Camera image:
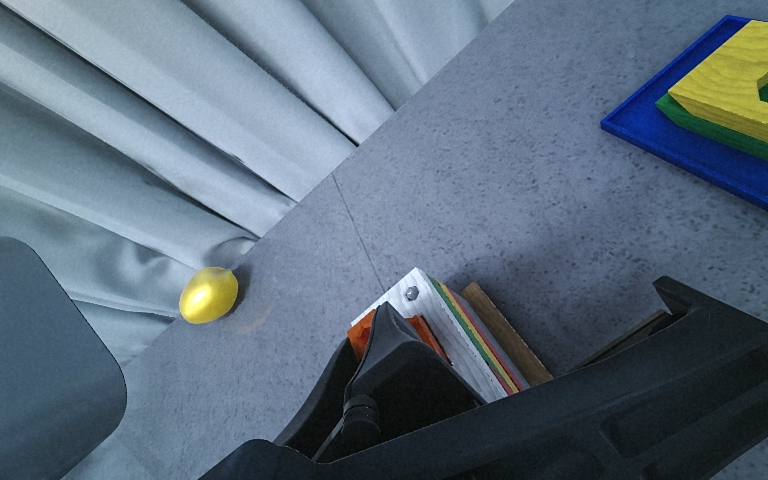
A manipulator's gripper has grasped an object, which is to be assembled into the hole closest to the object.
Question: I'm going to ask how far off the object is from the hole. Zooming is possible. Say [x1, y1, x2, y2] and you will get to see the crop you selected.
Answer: [330, 290, 520, 480]
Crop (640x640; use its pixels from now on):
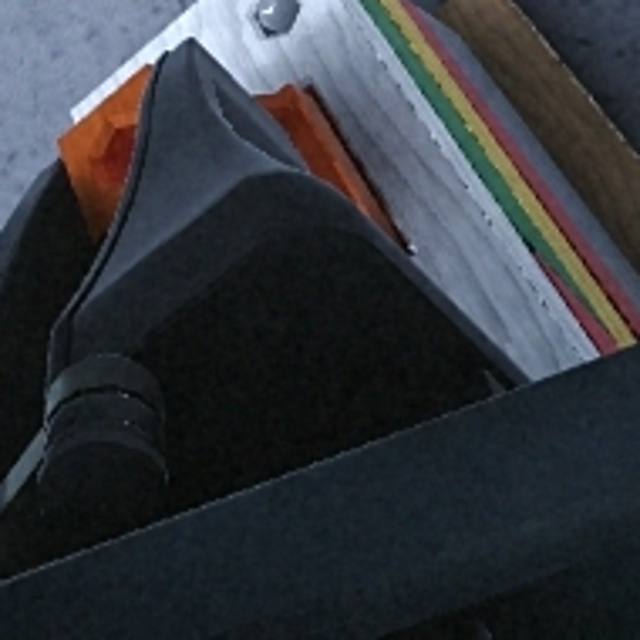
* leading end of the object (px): (283, 231)
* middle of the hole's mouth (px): (281, 218)
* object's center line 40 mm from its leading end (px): (125, 152)
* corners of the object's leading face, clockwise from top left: (176, 210), (313, 96), (410, 255), (251, 381)
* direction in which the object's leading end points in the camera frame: [0.57, 0.50, 0.65]
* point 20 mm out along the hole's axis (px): (212, 200)
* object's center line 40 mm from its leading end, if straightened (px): (126, 192)
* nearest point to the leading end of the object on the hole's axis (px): (266, 214)
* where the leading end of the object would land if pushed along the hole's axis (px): (298, 235)

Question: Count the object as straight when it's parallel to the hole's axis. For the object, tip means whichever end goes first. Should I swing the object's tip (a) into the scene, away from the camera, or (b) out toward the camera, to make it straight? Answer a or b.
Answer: a

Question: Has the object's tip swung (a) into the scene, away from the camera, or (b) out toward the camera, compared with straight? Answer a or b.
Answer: b

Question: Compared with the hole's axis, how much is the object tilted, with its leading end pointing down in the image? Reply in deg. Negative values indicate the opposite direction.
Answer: 7

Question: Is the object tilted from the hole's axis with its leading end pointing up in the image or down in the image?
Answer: down

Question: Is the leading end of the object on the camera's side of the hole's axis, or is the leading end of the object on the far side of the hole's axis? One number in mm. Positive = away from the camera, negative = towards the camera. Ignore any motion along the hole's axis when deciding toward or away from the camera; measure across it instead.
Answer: -3.6

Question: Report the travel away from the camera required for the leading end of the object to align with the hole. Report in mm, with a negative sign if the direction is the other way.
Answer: 3.6

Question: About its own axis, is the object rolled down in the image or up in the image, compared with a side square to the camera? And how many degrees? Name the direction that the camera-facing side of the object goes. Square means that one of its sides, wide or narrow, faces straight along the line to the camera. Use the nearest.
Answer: down, 32 degrees

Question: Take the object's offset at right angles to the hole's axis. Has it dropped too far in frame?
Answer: Yes

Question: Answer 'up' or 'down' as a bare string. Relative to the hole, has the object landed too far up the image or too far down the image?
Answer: down

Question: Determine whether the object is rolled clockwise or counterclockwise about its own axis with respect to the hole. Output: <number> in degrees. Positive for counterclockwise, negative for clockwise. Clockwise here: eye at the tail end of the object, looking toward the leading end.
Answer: 2
